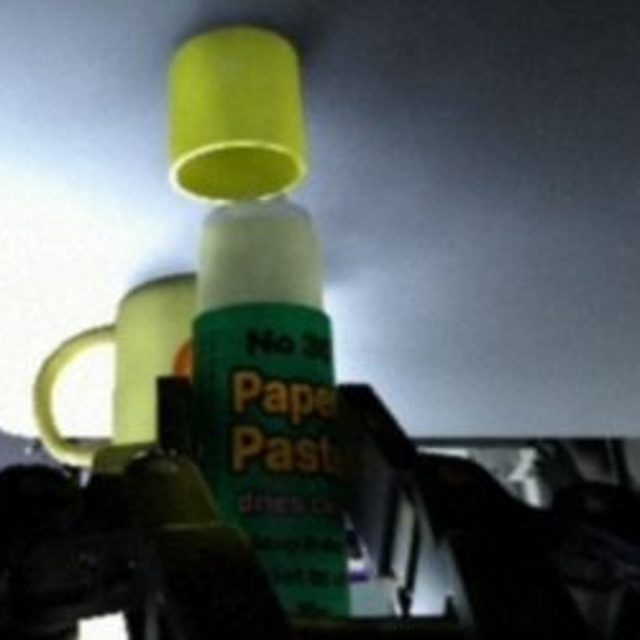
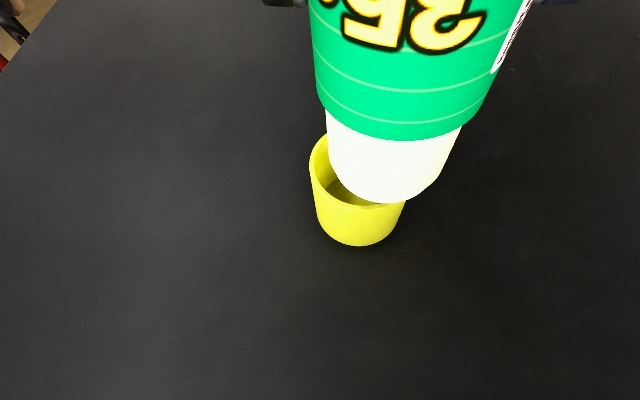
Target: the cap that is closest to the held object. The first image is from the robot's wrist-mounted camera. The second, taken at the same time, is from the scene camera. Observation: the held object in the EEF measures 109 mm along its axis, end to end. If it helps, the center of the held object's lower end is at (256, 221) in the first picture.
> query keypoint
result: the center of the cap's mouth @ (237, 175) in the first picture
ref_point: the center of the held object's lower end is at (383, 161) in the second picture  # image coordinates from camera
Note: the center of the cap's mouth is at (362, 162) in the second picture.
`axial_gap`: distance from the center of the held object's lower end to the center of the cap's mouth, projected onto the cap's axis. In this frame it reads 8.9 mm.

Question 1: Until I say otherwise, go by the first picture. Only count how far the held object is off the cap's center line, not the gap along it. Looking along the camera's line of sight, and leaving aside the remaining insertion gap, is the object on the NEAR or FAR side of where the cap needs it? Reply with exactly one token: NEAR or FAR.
FAR
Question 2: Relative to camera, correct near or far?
Near
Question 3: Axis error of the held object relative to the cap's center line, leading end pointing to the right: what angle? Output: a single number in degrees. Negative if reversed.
1
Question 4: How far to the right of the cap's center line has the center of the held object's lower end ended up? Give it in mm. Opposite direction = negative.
3.9
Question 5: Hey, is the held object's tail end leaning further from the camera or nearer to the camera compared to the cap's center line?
nearer
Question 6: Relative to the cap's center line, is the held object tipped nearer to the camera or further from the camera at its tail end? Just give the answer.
nearer
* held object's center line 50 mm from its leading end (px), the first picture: (264, 442)
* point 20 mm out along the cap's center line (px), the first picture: (240, 258)
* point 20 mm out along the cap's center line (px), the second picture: (368, 112)
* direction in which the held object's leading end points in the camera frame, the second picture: [0.07, 0.50, 0.86]
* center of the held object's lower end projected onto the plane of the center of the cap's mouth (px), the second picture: (379, 180)
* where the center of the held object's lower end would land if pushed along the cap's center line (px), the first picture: (254, 186)
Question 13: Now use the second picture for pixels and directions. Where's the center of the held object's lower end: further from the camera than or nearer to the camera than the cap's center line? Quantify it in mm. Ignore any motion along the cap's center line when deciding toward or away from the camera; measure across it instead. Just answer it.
nearer, 5.1 mm
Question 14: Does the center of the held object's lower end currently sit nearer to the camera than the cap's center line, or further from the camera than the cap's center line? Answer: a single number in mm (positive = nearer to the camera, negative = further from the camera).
5.1
